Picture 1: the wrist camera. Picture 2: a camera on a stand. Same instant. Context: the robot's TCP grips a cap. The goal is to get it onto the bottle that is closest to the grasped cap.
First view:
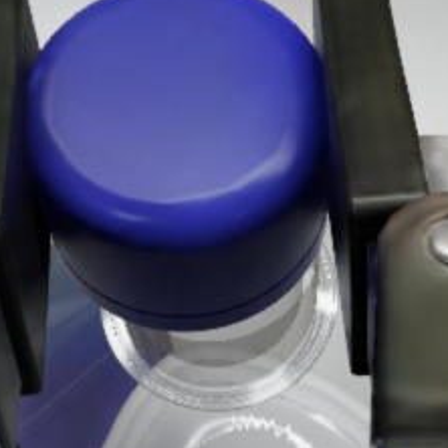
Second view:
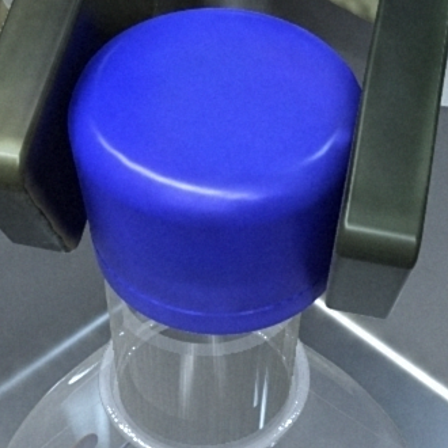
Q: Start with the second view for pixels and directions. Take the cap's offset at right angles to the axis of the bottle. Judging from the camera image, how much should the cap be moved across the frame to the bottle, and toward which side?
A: 2 mm toward the left

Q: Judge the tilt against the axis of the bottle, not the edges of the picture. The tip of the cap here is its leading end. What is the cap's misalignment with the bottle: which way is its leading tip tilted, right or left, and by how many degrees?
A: Right, 2 degrees

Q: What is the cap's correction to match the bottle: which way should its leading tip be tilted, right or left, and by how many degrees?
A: Left, 2 degrees

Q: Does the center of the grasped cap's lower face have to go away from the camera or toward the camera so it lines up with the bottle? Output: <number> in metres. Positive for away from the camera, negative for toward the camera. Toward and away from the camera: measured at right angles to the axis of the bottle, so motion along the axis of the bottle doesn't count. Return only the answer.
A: 0.001

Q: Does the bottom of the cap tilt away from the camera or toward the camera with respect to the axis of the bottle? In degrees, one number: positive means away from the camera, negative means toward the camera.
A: 6

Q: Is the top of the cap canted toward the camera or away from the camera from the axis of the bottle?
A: Toward
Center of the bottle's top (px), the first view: (210, 234)
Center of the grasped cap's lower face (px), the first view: (189, 205)
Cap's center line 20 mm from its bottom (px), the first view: (174, 104)
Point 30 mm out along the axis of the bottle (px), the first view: (191, 118)
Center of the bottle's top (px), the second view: (206, 276)
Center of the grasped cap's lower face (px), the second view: (221, 230)
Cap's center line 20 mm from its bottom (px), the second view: (220, 103)
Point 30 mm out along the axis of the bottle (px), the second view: (210, 78)
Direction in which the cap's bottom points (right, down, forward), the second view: [-0.07, 0.60, 0.80]
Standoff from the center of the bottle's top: 0.009 m
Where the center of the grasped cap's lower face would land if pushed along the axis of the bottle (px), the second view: (219, 279)
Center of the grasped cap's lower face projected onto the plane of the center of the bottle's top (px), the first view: (194, 234)
